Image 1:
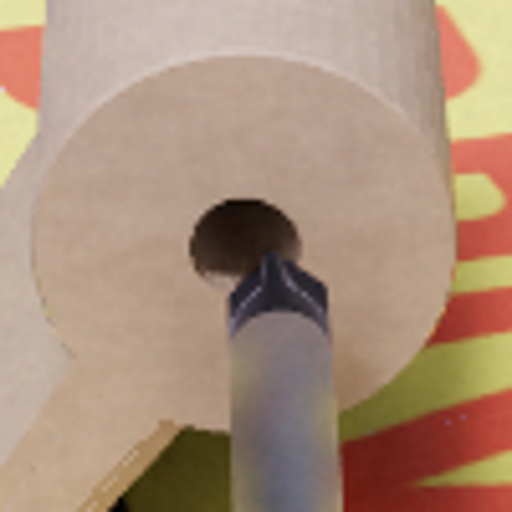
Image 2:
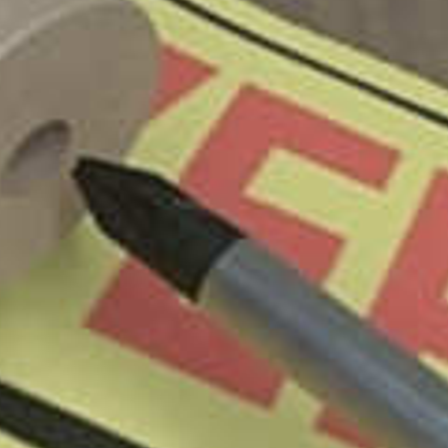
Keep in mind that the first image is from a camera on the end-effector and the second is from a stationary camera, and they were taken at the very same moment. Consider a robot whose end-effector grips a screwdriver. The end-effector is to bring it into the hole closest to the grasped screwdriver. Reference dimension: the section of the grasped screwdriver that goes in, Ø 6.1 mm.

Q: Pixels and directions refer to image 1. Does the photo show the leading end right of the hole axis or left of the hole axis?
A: Right

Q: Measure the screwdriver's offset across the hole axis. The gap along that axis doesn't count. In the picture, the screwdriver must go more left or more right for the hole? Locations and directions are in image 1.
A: More left

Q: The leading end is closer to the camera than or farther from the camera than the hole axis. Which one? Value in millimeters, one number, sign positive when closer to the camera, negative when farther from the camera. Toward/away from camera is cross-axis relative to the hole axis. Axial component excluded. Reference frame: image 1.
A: 0

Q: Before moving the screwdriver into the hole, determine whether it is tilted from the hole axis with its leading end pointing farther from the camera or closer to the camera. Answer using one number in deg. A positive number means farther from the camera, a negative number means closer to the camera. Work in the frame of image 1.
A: 3
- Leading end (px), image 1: [275, 263]
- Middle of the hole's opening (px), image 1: [245, 247]
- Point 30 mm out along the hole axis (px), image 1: [248, 484]
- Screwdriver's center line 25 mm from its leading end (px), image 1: [283, 437]
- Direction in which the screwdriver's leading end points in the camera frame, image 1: [-0.08, -0.43, 0.90]
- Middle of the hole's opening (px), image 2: [35, 159]
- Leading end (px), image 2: [78, 164]
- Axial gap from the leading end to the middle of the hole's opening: 3 mm
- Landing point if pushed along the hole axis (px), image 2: [54, 145]
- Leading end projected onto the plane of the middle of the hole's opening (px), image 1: [275, 245]
